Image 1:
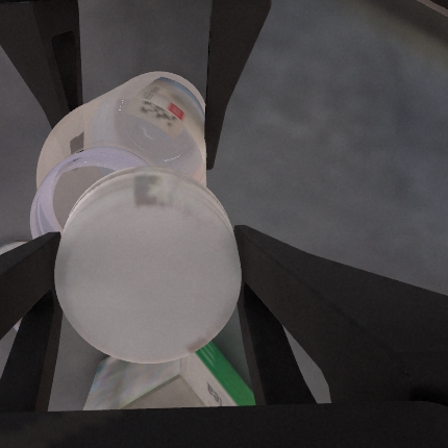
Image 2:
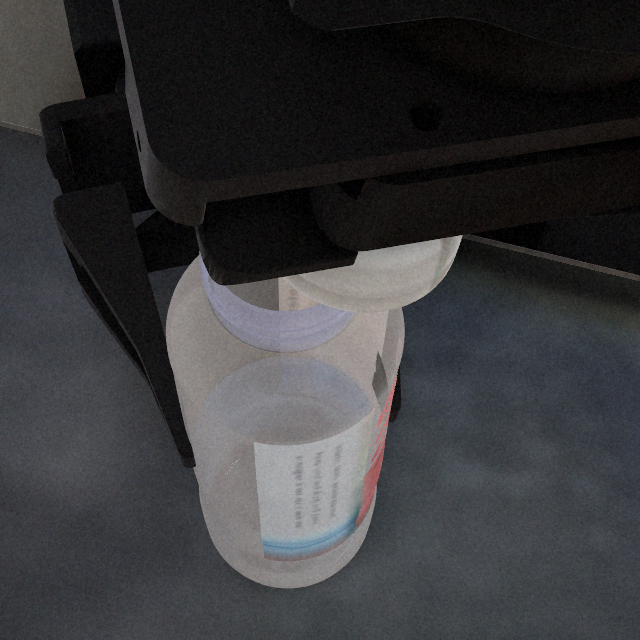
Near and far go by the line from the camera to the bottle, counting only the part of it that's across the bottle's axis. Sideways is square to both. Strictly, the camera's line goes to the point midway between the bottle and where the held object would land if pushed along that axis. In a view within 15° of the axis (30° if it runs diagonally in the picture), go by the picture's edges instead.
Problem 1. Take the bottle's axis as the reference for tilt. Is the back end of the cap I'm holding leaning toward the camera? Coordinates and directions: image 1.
Yes.
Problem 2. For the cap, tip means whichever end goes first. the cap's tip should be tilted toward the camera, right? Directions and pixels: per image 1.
yes
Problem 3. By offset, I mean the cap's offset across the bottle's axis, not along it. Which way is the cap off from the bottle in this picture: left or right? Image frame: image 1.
right
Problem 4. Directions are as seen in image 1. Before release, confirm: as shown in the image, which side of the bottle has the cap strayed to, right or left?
Right
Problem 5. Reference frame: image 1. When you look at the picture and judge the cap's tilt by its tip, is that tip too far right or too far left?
The tip is too far left.
